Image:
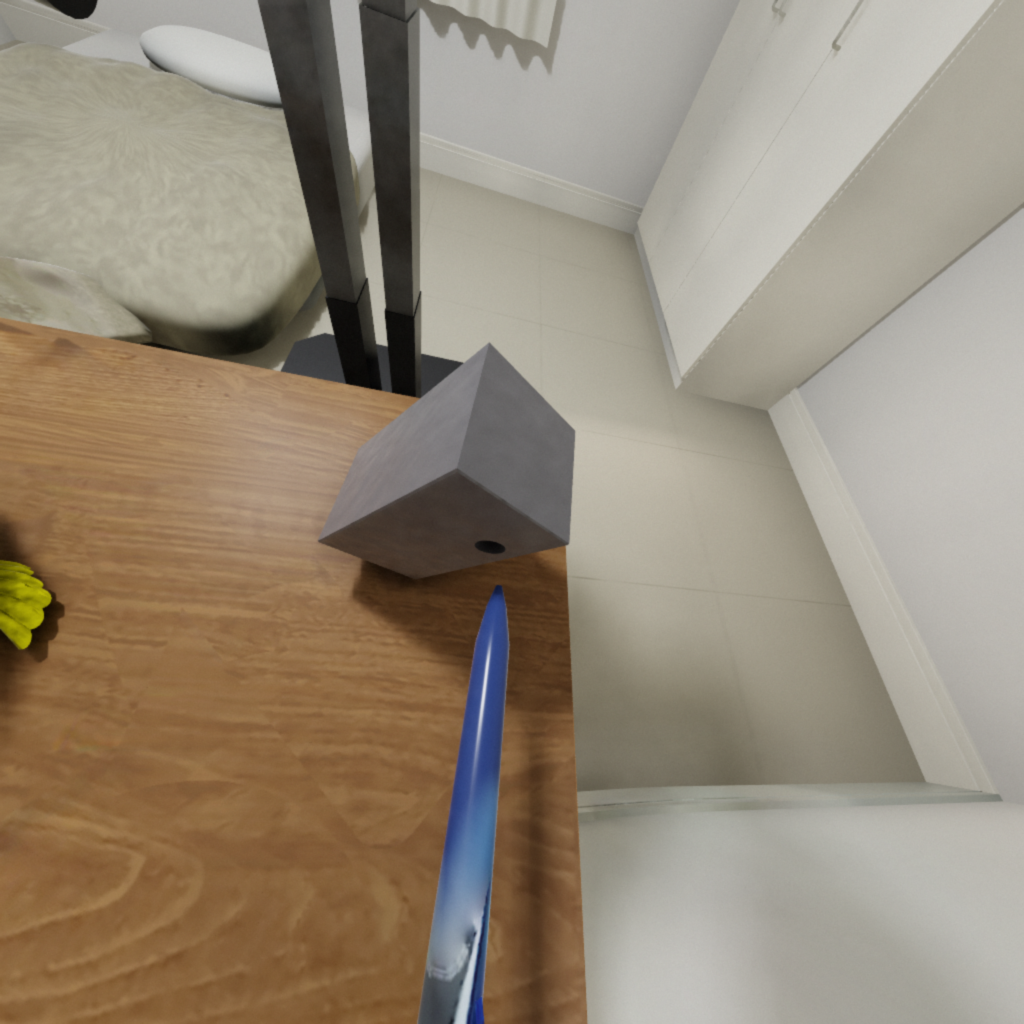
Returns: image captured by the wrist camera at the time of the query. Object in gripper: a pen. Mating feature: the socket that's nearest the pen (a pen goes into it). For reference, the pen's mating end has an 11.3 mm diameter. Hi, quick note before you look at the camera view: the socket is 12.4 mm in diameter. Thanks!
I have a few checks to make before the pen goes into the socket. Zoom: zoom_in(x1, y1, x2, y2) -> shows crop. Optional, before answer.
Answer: zoom_in(410, 500, 620, 710)
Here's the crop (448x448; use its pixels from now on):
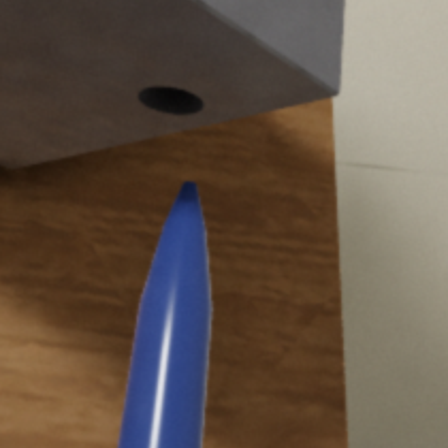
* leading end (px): (189, 184)
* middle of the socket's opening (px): (170, 101)
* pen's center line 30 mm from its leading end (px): (168, 371)
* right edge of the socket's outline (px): (204, 106)
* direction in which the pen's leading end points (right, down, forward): [0.08, -0.76, 0.65]
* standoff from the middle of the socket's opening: 16 mm
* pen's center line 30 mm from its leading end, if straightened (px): (160, 377)
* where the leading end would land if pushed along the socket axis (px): (202, 99)

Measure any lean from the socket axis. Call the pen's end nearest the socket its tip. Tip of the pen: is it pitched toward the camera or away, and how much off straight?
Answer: Away, 11°

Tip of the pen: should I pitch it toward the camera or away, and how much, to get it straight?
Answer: Toward, 11°

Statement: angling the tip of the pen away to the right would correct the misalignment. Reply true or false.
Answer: true

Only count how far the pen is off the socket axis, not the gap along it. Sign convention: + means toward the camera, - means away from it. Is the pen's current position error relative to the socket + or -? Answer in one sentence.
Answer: The error is +.
